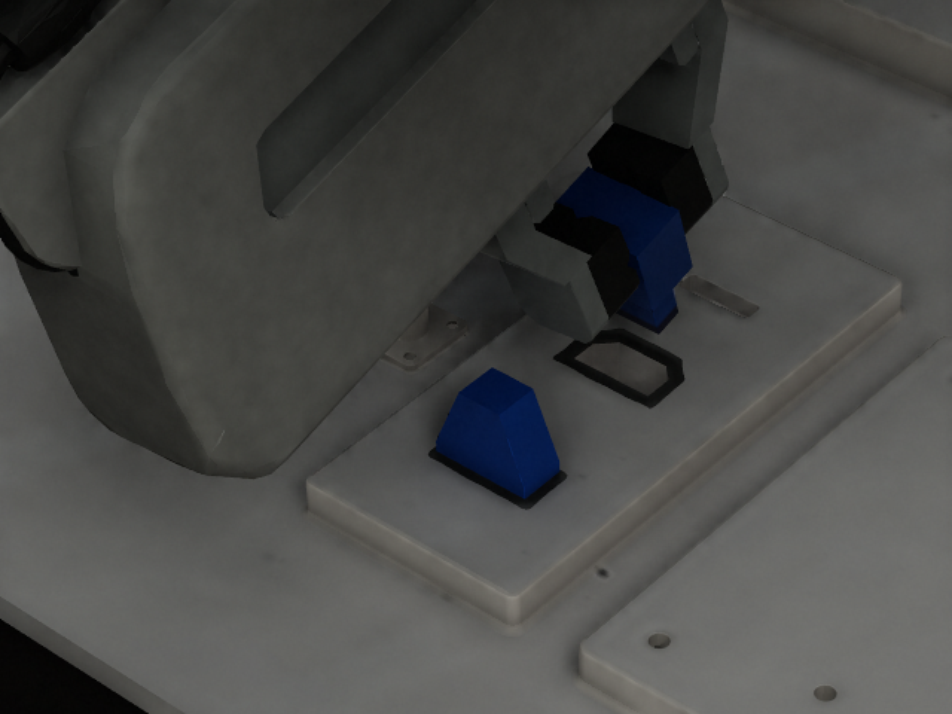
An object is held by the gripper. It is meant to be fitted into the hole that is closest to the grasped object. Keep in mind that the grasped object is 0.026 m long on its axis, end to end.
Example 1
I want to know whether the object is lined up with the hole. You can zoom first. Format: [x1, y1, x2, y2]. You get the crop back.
[460, 110, 860, 510]
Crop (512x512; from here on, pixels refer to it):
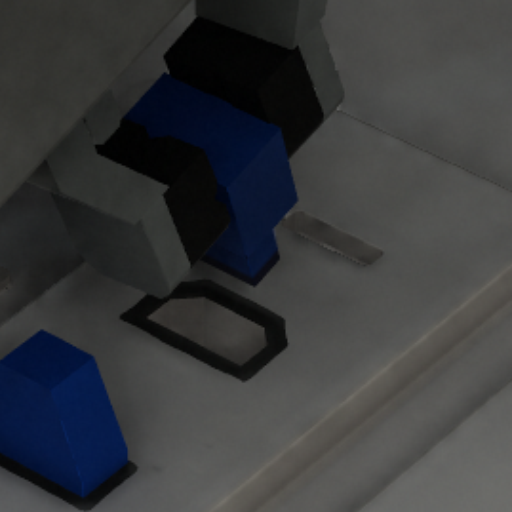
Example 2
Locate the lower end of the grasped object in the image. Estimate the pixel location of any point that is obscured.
(227, 245)
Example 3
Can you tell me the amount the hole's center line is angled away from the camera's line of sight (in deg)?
51
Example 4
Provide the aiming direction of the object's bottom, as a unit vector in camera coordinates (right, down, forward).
[0.21, 0.61, 0.77]
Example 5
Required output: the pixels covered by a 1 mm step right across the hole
6.9
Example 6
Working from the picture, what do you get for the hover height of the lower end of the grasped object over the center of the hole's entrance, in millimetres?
15.8
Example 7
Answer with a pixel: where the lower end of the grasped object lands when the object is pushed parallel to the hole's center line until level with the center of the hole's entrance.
(226, 330)
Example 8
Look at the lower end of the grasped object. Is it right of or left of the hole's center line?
Right
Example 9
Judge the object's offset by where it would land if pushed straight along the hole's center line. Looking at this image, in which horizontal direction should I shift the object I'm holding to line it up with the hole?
To the left.
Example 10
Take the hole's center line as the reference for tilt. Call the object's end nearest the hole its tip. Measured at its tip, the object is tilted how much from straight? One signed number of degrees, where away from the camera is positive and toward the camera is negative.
+13°
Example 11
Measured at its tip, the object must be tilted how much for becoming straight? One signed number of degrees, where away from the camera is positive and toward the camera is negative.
-13°
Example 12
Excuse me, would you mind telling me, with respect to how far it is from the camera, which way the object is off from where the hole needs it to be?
Too near the camera
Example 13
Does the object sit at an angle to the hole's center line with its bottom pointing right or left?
Right
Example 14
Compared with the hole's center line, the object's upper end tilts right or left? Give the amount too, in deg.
10° left
